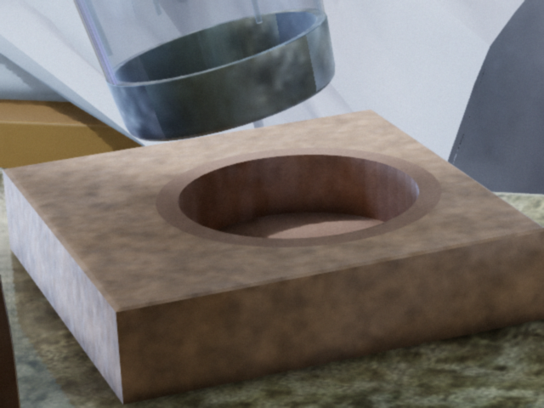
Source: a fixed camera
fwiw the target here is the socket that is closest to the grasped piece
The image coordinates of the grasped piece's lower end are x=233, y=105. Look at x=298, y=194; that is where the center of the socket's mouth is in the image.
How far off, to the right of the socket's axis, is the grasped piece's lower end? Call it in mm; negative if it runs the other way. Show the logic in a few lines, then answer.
Lower end at x=233, y=105, socket at x=298, y=194
Gap along the axis ≈ 30.6 mm
Pushed straight in, it lands at x=238, y=193
Its miss has a component of 60.0 px to the left
Scale that way ≈ 3.01 px/mm
Offset = 60.0 / 3.01 = 19.9 mm
So: -19.9
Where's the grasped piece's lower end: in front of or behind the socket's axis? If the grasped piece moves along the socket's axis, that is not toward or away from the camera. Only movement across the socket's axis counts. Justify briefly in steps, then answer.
Lower end at x=233, y=105, socket at x=298, y=194
Gap along the axis ≈ 30.6 mm
Pushed straight in, it lands at x=238, y=193
Its miss has a component of 4.3 px away from the viewer
Scale that way ≈ 1.03 px/mm
Offset = 4.3 / 1.03 = 4.2 mm
So: Behind
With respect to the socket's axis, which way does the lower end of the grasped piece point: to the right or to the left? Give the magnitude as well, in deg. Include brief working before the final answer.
Lower end at x=233, y=105
30 mm back along its center line: x=207, y=18
If it were straight, that would be at x=228, y=17
The difference has a component of 21.0 px to the left
At about 3.09 px/mm, that's 21.0 / 3.09 = 6.8 mm
Its top leans asin(6.8 / 30) = 13° that way, so its lower end points to the right
So: Right, 13°
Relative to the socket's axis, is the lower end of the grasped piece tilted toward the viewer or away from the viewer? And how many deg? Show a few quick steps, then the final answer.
If it were straight, the grasped piece would be seen about 72° from end-on
It's seen about 77° from end-on
Its top leans 77 - 72 = 5° away from the viewer, so its lower end points toward the viewer
So: Toward, 5°
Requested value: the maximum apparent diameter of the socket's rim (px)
241 px
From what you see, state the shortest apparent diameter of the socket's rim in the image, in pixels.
83 px
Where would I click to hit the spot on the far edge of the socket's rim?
x=294, y=155
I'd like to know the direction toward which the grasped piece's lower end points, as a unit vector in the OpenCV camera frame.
[0.27, 0.92, 0.27]
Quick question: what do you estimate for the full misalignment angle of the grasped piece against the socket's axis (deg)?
14°
